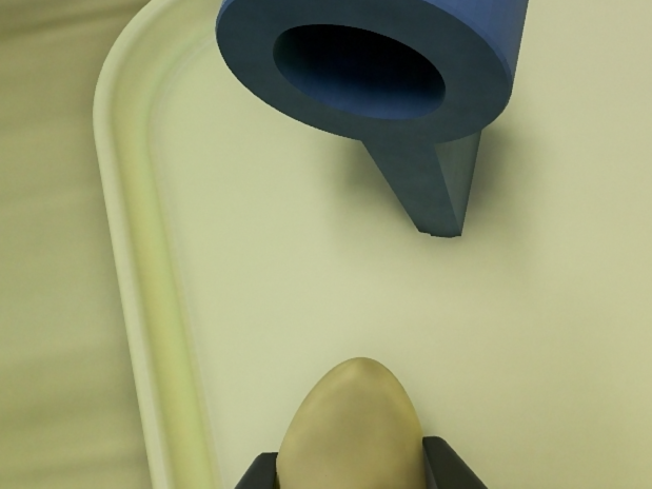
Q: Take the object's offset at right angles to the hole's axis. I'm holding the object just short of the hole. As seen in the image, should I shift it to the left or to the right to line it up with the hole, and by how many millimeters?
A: To the left, 10.1 mm
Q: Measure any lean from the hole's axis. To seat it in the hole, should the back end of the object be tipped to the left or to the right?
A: left
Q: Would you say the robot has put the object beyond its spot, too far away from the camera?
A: Yes
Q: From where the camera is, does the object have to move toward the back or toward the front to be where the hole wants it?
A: front
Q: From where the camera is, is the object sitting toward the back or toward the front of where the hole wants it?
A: back
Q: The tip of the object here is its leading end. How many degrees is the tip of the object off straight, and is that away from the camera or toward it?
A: 5°, away from the camera
